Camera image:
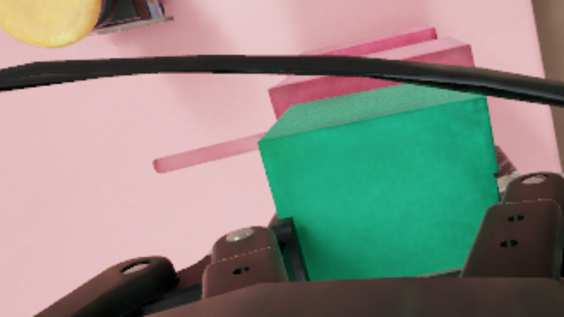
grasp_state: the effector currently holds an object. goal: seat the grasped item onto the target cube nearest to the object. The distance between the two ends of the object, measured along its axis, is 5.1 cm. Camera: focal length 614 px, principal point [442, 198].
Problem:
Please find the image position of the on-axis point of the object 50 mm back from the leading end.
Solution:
[396, 226]
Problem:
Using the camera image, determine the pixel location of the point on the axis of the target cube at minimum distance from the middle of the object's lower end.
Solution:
[393, 169]
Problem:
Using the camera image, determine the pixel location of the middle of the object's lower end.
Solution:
[393, 169]
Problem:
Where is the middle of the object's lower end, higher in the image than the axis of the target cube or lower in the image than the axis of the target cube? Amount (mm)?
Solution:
0 mm
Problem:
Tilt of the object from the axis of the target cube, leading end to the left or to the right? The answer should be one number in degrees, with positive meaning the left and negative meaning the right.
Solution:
0.6
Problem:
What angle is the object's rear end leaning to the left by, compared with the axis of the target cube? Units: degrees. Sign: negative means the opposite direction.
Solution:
-0.6
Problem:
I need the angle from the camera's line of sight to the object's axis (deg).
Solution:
14.4°
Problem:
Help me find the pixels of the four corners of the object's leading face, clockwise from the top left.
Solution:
[290, 105], [461, 72], [487, 228], [330, 259]
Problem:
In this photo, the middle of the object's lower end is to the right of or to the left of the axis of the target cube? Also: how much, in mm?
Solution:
0 mm
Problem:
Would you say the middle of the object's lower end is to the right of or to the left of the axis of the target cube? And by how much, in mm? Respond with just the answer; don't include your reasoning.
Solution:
0 mm
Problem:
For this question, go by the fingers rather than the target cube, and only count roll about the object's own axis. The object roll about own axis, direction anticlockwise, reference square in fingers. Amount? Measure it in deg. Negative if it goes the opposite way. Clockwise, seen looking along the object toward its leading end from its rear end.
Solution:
-1.1
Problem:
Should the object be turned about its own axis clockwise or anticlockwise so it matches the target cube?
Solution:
Anticlockwise
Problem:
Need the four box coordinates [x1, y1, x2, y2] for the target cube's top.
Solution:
[265, 43, 508, 278]
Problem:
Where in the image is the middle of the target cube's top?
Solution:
[393, 166]
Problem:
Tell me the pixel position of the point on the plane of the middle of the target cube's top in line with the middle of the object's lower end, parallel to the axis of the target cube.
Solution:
[393, 166]
